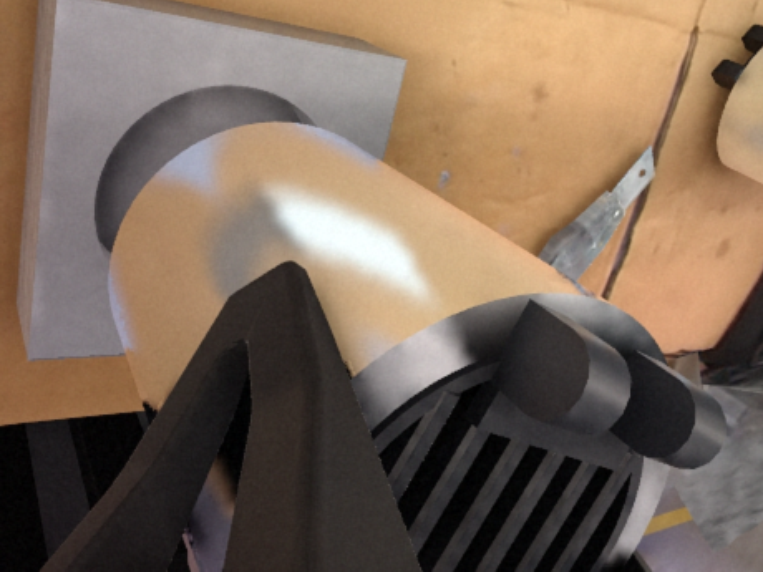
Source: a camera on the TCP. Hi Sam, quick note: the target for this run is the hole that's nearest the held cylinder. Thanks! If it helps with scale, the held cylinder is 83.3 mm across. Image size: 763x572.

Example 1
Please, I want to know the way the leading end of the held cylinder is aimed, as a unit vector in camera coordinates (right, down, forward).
[-0.48, -0.37, 0.80]
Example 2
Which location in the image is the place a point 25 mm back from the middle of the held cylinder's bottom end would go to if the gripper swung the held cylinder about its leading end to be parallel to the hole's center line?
[306, 314]
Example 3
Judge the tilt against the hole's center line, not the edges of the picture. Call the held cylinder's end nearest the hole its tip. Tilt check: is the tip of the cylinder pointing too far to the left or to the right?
right
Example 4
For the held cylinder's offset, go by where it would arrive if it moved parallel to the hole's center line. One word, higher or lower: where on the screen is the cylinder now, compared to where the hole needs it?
higher
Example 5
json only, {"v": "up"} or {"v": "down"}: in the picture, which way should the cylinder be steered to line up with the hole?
{"v": "down"}
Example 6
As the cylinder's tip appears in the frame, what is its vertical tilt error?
Tip tilted down
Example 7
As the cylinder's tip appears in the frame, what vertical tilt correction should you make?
Tip tilted up
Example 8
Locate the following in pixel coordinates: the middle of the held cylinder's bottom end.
[271, 271]
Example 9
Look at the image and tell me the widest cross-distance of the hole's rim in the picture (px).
250
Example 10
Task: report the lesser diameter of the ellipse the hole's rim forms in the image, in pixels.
222
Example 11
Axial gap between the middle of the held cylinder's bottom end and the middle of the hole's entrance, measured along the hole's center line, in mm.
61.0 mm
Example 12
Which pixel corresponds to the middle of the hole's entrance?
[226, 206]
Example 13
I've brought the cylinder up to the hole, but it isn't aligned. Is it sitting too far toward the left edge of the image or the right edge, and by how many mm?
The left edge, 5.5 mm
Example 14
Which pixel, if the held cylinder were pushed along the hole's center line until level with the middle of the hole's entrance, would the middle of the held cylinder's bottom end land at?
[207, 193]
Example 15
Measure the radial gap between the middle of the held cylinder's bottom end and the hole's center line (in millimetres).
8.5
